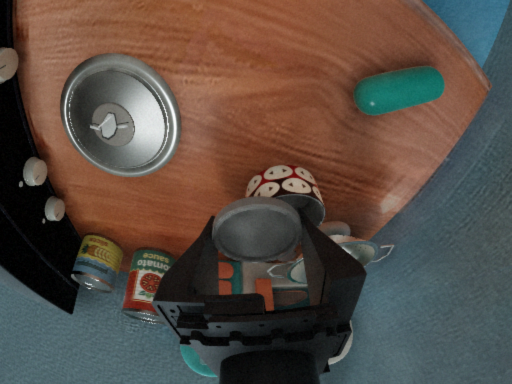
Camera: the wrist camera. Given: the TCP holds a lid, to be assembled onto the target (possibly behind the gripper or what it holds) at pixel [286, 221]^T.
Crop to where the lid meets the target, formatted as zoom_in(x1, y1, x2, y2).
zoom_in(150, 120, 390, 360)
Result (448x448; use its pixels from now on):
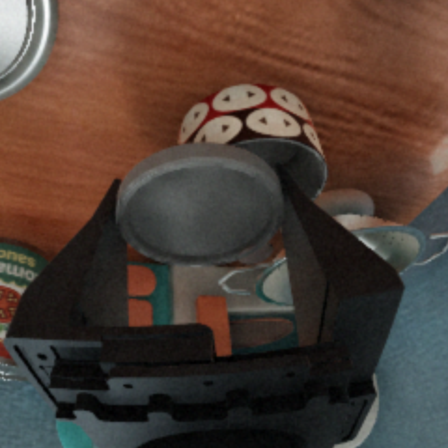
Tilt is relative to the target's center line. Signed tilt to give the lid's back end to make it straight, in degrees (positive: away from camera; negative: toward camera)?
+7°
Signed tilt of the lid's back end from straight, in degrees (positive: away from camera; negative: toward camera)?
-7°
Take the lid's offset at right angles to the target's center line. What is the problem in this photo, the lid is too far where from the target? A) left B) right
A
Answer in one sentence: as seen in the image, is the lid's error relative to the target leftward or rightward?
Its error is leftward.
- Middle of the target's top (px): (255, 188)
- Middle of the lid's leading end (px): (199, 204)
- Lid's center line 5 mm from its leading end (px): (200, 213)
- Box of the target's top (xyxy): [180, 137, 328, 227]
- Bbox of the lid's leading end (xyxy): [117, 141, 280, 251]
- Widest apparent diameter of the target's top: 149 px
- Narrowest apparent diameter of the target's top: 87 px
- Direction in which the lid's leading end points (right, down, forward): [-0.05, -0.63, 0.78]
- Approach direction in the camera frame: [-0.06, -0.72, 0.69]
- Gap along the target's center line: 5.9 mm
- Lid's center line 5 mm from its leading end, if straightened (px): (200, 214)
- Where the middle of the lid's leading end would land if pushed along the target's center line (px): (198, 192)
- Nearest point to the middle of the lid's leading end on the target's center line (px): (257, 200)
